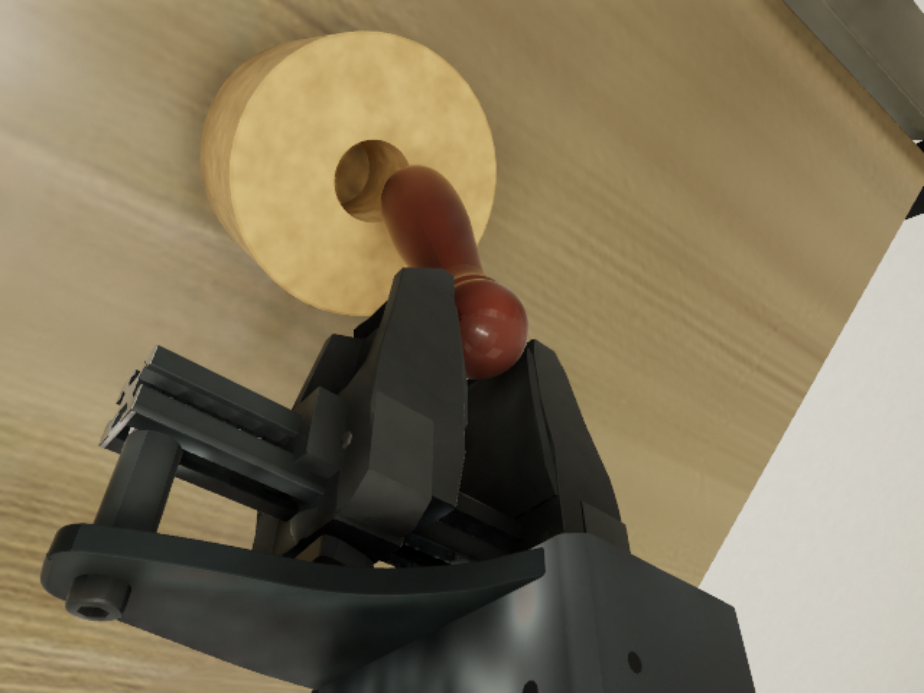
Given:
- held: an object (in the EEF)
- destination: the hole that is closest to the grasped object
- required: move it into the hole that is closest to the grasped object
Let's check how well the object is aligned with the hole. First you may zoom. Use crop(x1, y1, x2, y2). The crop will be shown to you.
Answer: crop(280, 20, 630, 370)
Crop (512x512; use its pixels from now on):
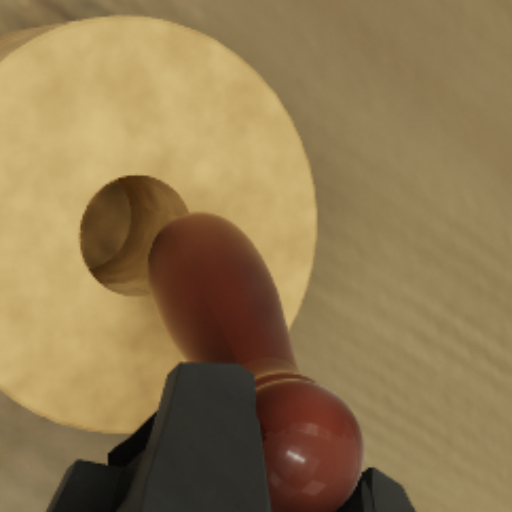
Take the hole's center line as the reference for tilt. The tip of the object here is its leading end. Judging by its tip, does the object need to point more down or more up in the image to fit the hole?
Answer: down
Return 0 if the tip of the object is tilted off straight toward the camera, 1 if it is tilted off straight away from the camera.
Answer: 1
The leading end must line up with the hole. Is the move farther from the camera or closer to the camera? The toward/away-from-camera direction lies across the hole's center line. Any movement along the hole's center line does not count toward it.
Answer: closer
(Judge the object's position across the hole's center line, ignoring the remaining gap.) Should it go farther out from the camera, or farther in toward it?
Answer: Farther in toward the camera, 8.7 mm.
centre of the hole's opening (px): (137, 236)
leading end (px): (196, 257)
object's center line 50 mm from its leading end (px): (265, 400)
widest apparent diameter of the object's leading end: 100 px
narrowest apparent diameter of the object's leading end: 92 px
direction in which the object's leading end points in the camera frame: [-0.23, -0.54, 0.81]
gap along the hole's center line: 6.4 mm
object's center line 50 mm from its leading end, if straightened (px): (342, 308)
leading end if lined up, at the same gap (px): (150, 241)
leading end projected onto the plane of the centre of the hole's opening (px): (182, 252)
